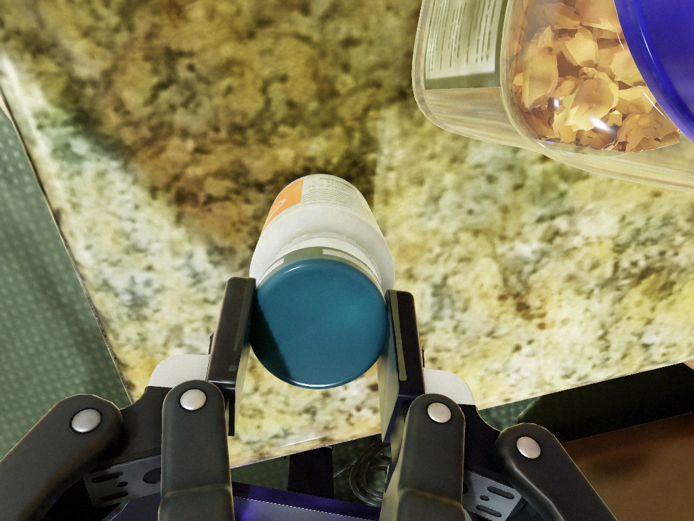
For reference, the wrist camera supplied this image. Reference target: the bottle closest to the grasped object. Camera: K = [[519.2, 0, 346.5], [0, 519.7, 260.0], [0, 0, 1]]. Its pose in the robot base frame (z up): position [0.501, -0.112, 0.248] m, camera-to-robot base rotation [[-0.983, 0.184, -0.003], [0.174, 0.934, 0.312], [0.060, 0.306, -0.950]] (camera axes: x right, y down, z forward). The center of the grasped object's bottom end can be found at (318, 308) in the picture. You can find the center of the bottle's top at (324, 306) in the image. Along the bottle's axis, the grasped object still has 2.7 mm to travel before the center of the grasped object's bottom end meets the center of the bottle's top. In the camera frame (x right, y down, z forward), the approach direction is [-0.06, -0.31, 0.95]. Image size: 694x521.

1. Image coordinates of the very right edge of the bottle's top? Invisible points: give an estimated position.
(384, 304)

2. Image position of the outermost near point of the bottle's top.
(322, 248)

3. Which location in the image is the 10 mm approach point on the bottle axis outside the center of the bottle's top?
(324, 320)

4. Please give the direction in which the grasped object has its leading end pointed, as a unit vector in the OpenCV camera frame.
[-0.06, -0.31, 0.95]

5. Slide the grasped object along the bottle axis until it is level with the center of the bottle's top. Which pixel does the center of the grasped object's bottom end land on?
(318, 305)

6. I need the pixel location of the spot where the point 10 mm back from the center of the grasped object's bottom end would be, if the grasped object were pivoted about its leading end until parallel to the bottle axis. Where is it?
(318, 323)

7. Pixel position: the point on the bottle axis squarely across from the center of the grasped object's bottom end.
(324, 310)

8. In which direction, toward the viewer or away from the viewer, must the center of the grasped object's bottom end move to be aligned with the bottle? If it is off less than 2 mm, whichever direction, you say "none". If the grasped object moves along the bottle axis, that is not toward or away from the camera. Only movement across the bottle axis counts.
none

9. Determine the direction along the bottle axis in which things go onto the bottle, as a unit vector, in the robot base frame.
[0.00, 0.00, -1.00]

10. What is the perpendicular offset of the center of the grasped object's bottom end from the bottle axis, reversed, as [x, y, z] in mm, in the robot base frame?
[-1.6, 0.7, 0.0]

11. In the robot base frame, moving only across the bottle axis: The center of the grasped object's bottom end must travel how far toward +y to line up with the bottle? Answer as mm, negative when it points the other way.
1

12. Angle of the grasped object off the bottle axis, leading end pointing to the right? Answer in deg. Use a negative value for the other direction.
0

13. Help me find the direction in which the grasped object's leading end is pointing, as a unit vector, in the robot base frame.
[0.00, 0.00, -1.00]

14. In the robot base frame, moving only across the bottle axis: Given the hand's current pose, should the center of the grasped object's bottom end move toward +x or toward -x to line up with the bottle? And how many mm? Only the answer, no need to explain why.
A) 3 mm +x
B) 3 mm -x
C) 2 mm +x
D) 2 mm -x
D

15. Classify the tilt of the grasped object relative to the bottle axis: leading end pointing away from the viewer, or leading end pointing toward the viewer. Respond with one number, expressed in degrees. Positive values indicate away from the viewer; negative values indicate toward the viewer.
0
